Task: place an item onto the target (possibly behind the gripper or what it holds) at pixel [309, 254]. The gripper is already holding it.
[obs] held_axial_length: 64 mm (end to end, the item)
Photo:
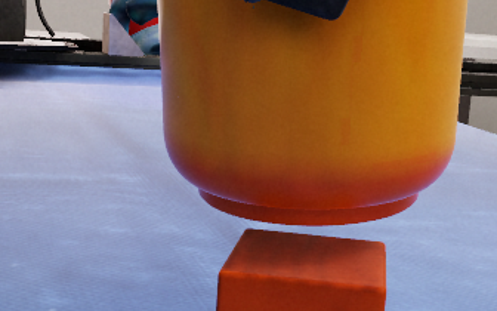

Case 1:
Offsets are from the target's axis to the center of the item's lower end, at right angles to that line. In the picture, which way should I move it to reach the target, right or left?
right

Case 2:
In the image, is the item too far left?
Yes

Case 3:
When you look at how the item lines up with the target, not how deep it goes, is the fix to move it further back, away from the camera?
No

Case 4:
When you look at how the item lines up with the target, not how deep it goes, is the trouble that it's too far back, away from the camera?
Yes

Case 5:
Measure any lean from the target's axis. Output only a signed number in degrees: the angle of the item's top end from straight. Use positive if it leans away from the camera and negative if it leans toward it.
-4

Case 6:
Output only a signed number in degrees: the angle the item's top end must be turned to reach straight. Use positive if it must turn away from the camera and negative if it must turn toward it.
4

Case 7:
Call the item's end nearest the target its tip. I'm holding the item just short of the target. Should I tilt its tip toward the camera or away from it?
Toward the camera.

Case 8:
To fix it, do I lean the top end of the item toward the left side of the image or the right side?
Right side
